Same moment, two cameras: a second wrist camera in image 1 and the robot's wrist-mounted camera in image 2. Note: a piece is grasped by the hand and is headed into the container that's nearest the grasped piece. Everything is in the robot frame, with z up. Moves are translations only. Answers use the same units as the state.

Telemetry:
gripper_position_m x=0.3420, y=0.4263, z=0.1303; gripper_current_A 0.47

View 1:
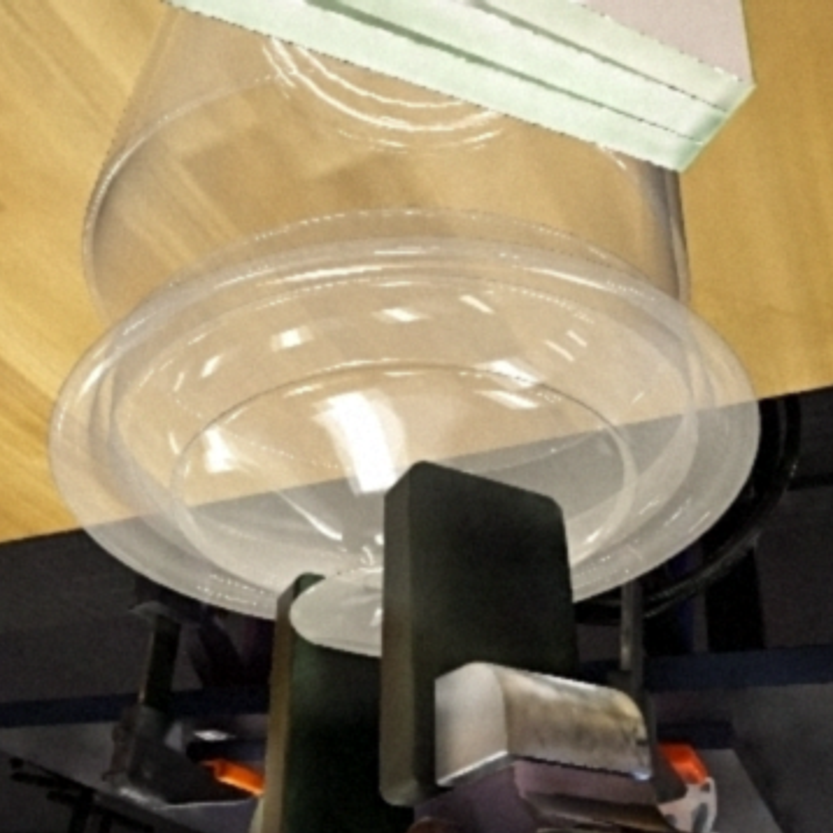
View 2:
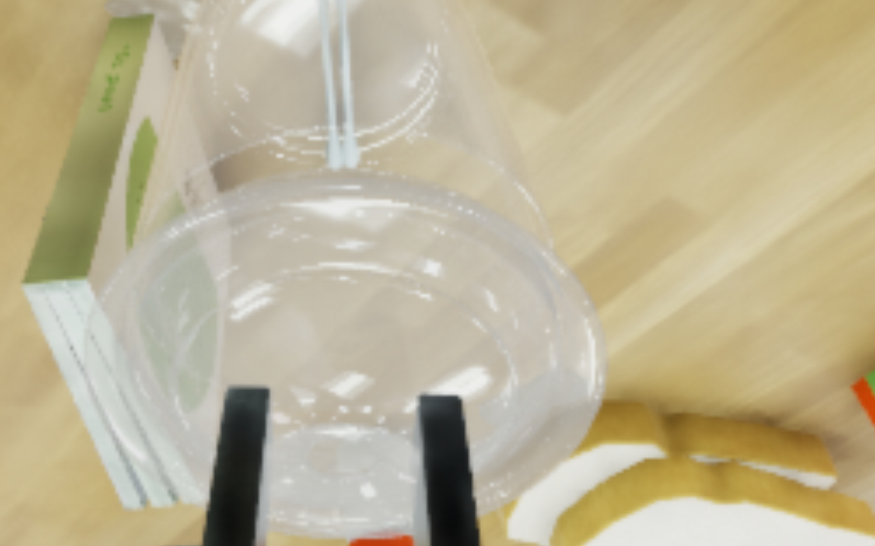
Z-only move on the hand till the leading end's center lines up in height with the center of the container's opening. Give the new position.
x=0.3420, y=0.4263, z=0.1133
